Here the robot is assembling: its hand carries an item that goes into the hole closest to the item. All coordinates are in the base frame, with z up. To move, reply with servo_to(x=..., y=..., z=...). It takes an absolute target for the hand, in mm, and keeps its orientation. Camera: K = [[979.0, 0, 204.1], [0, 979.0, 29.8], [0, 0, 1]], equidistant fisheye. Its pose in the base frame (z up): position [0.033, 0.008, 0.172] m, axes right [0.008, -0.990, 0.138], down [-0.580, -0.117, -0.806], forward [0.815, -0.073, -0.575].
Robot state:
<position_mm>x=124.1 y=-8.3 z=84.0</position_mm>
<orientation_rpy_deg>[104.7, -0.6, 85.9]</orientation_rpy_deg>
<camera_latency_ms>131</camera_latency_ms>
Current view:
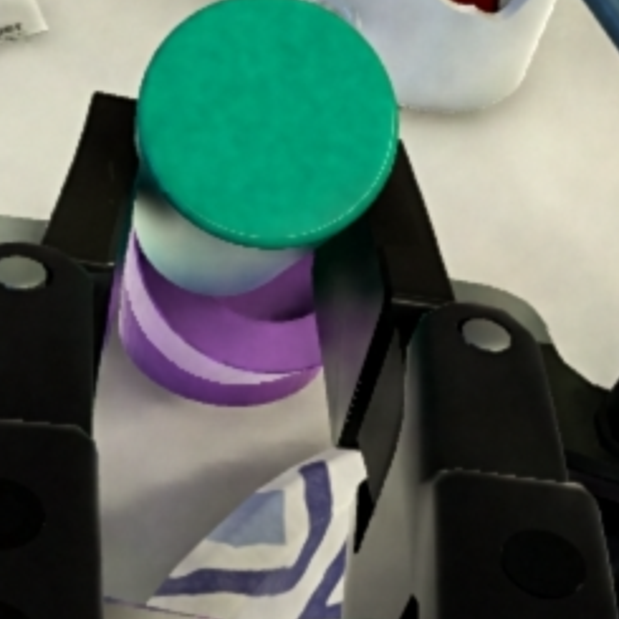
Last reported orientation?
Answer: [104.7, -0.6, 85.9]

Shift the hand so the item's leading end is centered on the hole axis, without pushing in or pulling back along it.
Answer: servo_to(x=122.1, y=-18.3, z=82.8)
